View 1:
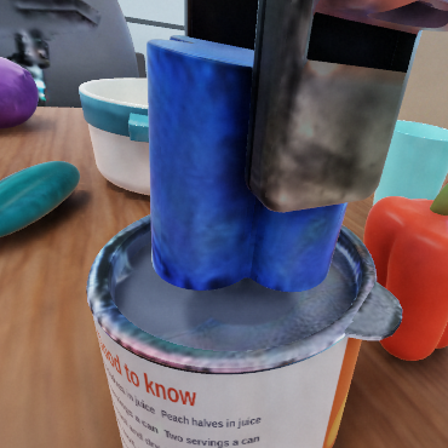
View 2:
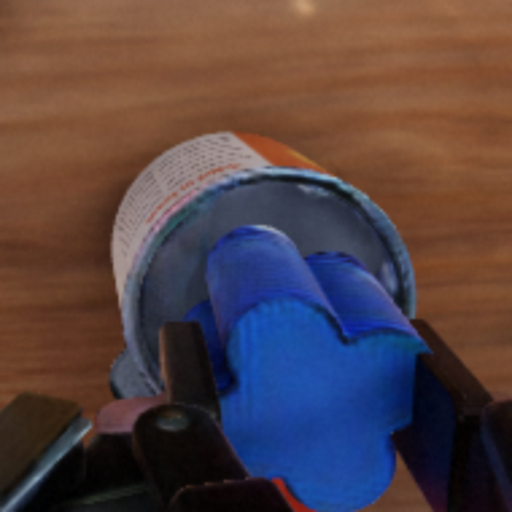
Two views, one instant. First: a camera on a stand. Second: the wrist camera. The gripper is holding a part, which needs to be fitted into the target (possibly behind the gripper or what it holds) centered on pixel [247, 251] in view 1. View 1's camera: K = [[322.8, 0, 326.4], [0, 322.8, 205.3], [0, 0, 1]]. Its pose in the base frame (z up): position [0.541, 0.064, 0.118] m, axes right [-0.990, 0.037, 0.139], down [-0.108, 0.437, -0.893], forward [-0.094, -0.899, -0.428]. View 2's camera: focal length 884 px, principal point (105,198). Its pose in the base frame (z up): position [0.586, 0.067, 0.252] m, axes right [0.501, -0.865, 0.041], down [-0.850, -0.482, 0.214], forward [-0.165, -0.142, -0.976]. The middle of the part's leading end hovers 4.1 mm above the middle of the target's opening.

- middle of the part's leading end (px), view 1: (246,238)
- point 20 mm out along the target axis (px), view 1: (250,176)
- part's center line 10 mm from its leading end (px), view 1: (251,201)
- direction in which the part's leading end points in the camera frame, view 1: [-0.22, 0.87, 0.44]
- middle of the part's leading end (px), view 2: (274,316)
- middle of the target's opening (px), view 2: (270,311)
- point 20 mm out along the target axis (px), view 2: (293,346)
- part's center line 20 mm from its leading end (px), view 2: (291,358)
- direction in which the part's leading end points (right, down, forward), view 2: [0.02, -0.27, 0.96]
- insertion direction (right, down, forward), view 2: [-0.04, -0.21, 0.98]
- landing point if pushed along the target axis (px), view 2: (270,310)
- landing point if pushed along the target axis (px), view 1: (246,252)
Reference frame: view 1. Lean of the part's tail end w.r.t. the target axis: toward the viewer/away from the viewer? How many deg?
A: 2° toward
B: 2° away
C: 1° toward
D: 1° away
A
